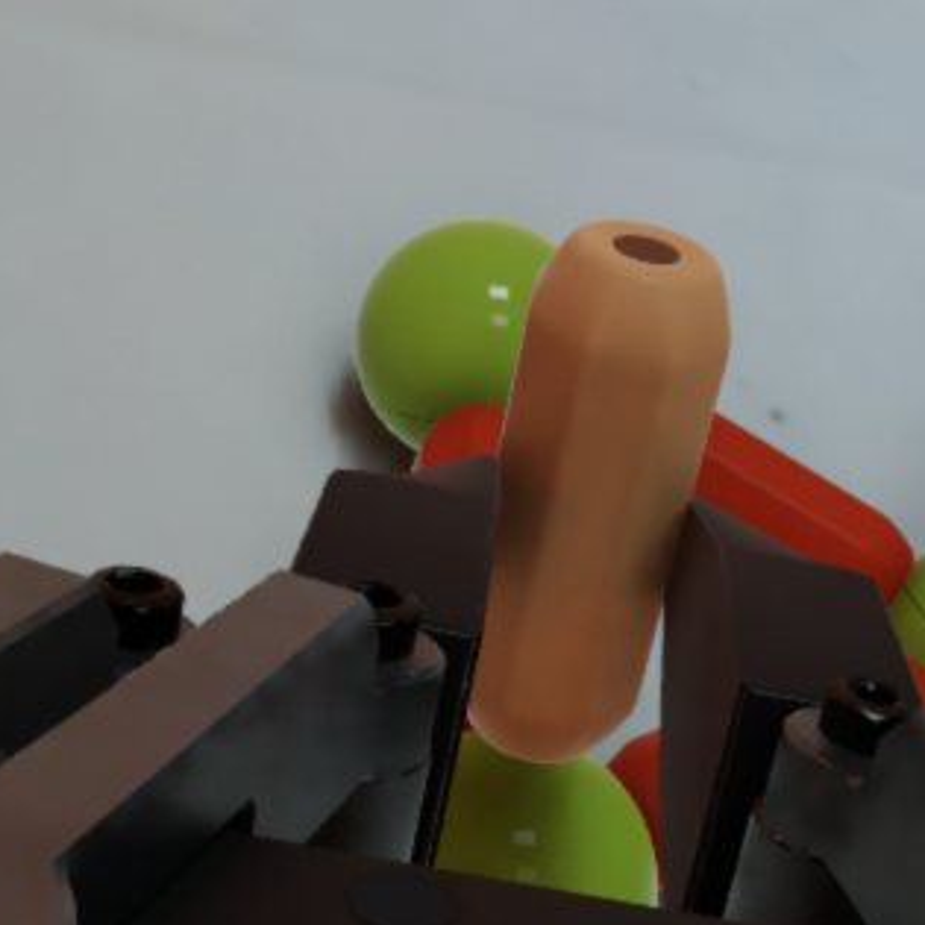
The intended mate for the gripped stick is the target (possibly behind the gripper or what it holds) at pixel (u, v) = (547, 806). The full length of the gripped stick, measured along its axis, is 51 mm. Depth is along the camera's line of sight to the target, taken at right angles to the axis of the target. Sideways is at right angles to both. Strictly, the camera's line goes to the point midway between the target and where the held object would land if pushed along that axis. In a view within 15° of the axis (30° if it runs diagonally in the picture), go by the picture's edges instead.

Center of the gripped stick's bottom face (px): [534, 725]
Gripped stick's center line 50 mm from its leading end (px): [645, 254]
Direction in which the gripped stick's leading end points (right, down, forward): [-0.22, 0.87, 0.44]
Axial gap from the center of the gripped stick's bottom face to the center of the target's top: 14 mm
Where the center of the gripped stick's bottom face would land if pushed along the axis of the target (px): [494, 797]
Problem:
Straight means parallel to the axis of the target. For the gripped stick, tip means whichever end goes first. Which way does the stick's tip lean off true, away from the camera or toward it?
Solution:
Toward
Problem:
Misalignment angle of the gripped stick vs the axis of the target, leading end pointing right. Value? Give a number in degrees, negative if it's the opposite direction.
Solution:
13
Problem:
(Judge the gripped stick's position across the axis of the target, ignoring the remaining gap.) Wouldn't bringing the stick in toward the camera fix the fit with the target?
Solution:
No
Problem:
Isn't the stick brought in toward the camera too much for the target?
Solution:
Yes
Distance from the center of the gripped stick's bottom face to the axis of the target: 6 mm
